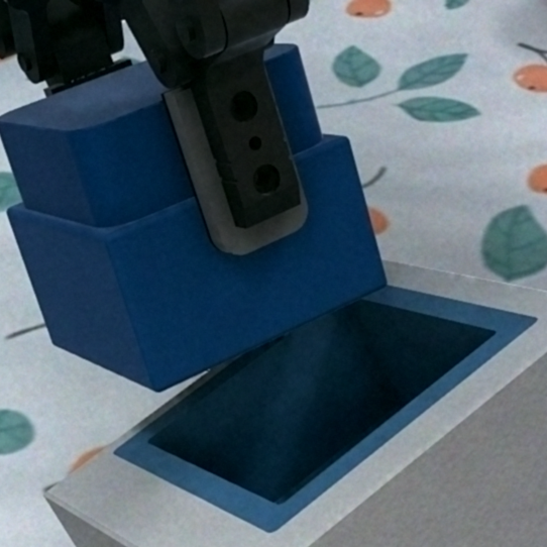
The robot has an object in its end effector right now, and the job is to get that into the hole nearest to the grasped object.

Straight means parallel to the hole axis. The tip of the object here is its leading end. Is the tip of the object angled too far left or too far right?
Too far left

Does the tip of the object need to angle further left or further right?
Further right

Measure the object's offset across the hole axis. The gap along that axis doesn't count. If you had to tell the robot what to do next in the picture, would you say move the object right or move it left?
I'd say move it right.

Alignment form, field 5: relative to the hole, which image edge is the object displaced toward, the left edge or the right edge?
Left edge

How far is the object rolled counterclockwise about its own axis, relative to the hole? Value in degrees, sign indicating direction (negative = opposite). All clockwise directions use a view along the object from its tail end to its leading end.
-1

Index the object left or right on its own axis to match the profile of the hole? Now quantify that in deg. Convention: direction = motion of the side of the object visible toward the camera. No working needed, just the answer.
1° right

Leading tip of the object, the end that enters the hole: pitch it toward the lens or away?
Away

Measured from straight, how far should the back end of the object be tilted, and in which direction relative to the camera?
4°, toward the camera

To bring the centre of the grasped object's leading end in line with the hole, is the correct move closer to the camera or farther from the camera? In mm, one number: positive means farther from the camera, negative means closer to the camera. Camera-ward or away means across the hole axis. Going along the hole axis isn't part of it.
-28

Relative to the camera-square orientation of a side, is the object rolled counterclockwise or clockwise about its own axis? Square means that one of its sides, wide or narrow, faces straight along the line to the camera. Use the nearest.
Counterclockwise
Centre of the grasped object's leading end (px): [215, 318]
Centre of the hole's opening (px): [314, 389]
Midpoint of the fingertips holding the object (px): [192, 219]
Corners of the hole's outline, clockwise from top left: [145, 441], [342, 294], [498, 331], [280, 505]
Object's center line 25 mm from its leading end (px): [185, 221]
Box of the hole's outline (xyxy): [145, 294, 498, 505]
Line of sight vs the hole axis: 64°
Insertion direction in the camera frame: [0.42, 0.80, 0.43]
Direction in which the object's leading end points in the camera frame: [0.27, 0.90, 0.35]

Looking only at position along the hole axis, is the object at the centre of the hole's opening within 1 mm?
No
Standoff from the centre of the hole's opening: 16 mm
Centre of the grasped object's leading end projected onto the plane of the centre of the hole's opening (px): [244, 371]
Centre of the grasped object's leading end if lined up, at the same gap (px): [284, 332]
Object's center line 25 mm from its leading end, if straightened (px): [168, 231]
